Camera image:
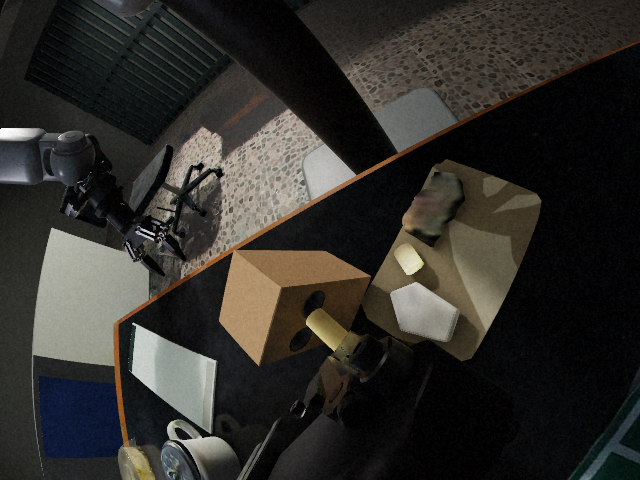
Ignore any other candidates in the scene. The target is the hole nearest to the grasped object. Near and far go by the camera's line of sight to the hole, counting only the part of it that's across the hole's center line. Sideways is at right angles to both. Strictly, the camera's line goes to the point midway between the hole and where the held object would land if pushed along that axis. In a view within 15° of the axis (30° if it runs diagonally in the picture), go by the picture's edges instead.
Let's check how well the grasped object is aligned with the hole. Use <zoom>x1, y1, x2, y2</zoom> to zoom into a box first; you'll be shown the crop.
<zoom>270, 270, 370, 370</zoom>
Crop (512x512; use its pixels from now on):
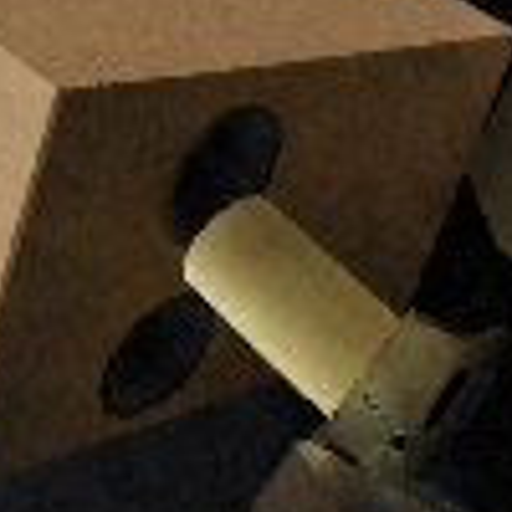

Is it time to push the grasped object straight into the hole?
No. Tilt the grasped object's tail end 6° up in the image and 4° towards the camera, pivoting on its leading end. Move the grasped object 5.9 mm up in the image. Then guide it straight in.

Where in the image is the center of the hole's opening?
(222, 177)

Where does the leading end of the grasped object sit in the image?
(227, 240)

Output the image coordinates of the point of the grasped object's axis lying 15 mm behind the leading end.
(311, 318)

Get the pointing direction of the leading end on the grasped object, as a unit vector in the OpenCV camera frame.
[-0.66, -0.48, 0.58]

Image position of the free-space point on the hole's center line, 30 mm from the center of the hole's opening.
(404, 306)

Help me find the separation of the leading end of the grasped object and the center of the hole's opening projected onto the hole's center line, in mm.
6.5

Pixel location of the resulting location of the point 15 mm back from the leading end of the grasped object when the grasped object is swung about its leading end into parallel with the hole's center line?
(317, 306)

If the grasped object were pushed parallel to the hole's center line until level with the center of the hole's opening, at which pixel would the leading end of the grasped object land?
(191, 213)
